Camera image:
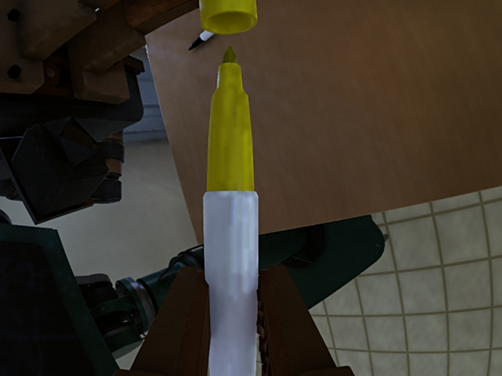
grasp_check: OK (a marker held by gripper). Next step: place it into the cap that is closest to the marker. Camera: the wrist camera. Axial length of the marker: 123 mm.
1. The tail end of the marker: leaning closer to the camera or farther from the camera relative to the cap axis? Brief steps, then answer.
If it were straight, the marker would be seen about 68° from end-on
It's seen about 58° from end-on
Its tail end leans 68 - 58 = 10° closer to the camera, so its leading end points farther from the camera
Answer: Closer

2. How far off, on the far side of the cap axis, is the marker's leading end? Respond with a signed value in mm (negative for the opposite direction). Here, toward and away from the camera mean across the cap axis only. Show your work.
Leading end at [229, 47], cap at [229, 23]
Gap along the axis ≈ 4.8 mm
Pushed straight in, it lands at [228, 30]
Its miss has a component of 7.2 px farther from the camera
Scale that way ≈ 1.69 px/mm
Offset = 7.2 / 1.69 = 4.3 mm
Answer: +4.3
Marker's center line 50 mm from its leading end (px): [231, 255]
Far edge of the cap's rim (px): [229, 32]
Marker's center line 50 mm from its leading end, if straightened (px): [243, 245]
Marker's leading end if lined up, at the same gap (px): [230, 40]
